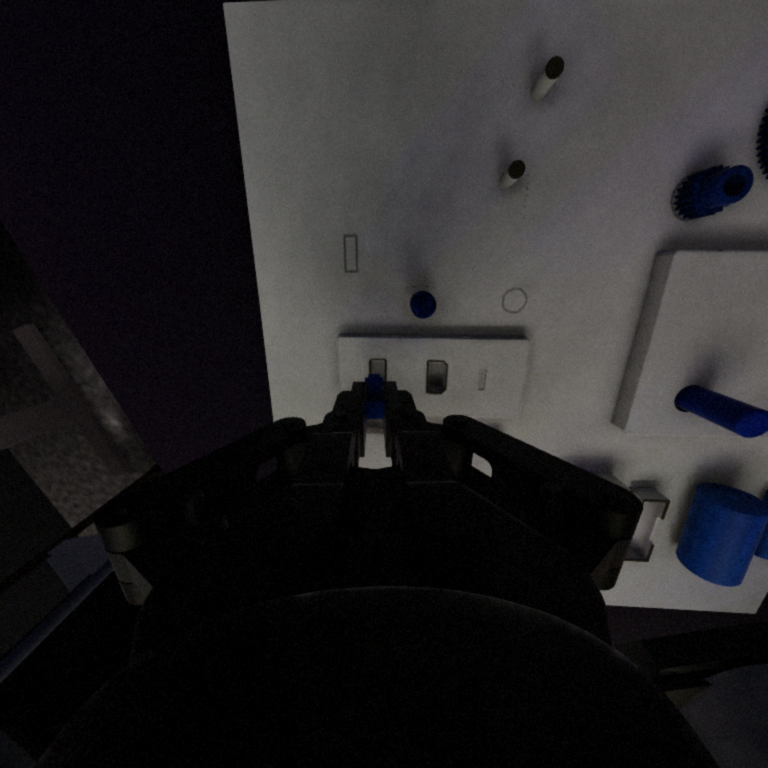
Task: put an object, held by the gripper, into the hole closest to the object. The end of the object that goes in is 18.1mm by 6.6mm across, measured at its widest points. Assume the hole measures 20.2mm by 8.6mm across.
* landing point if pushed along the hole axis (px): [378, 376]
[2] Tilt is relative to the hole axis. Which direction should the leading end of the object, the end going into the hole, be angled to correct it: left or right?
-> right
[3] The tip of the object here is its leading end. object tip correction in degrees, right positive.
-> 6.5
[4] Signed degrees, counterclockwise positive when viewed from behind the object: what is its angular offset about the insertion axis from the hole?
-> +3.3
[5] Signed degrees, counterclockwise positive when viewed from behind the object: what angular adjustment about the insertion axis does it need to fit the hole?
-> -3.3
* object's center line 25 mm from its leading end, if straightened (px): [370, 405]
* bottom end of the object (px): [375, 388]
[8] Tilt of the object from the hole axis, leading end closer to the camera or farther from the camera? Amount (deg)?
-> closer, 2.9°
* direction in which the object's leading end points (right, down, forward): [-0.04, -0.39, 0.92]
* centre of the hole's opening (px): [378, 375]
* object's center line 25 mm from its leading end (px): [375, 409]
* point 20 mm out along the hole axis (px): [375, 386]
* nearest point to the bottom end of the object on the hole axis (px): [374, 388]
